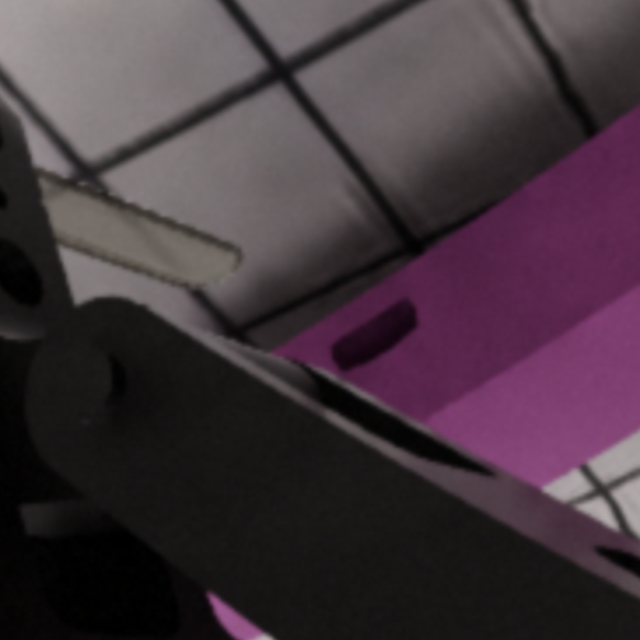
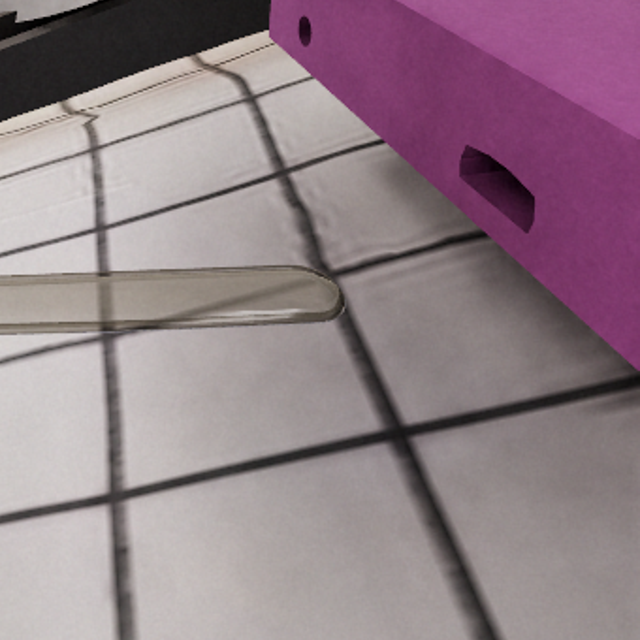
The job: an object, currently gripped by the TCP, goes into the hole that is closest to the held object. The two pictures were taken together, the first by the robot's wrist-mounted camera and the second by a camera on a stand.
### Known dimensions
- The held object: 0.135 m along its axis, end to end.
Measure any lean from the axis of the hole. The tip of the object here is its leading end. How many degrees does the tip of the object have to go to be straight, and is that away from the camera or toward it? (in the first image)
5.0°, toward the camera
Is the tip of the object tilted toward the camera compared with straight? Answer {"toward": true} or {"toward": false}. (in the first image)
{"toward": false}
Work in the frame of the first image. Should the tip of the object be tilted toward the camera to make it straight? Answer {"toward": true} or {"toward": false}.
{"toward": true}
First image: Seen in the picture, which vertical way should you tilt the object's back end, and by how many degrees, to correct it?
Up, 3.4°
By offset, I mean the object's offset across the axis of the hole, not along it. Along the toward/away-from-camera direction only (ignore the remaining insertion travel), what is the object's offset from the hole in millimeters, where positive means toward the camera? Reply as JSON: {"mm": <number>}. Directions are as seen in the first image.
{"mm": -10}
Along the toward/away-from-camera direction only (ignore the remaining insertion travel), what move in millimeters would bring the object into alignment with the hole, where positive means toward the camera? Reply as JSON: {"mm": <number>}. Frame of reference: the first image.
{"mm": 10}
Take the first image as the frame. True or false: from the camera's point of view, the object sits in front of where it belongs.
False
